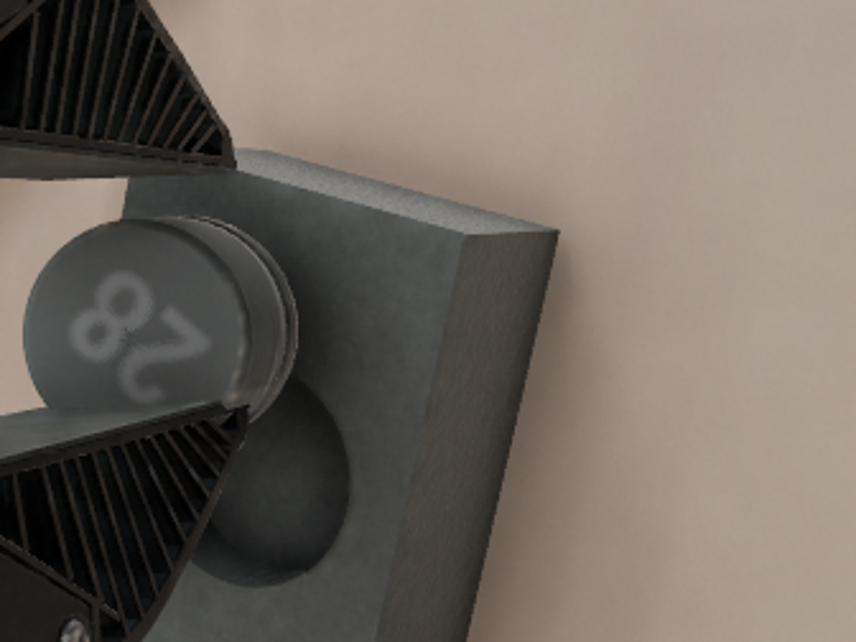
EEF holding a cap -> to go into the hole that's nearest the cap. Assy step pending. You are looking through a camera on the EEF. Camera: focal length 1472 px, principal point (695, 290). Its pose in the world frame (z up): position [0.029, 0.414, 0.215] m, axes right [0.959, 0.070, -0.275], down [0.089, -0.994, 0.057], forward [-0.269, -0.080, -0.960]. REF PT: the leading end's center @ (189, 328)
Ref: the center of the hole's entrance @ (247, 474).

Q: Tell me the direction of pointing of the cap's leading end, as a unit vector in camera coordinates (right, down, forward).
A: [0.07, -0.03, 1.00]
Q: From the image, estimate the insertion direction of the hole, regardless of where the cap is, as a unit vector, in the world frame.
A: [0.00, 0.00, -1.00]
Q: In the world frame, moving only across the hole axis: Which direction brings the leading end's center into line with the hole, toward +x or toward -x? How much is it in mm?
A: +x, 4.6 mm
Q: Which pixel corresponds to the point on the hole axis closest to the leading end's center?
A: (211, 485)
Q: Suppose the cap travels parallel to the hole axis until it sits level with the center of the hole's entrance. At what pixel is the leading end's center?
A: (225, 323)
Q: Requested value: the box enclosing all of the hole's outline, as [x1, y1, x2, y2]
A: [149, 360, 349, 587]
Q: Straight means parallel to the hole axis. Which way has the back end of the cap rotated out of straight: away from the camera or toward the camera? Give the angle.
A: Toward the camera, 12°
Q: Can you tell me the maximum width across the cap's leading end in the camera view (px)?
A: 227 px
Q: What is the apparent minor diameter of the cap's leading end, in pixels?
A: 218 px
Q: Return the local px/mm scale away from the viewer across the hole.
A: 6.1
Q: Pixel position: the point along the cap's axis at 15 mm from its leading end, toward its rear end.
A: (140, 335)
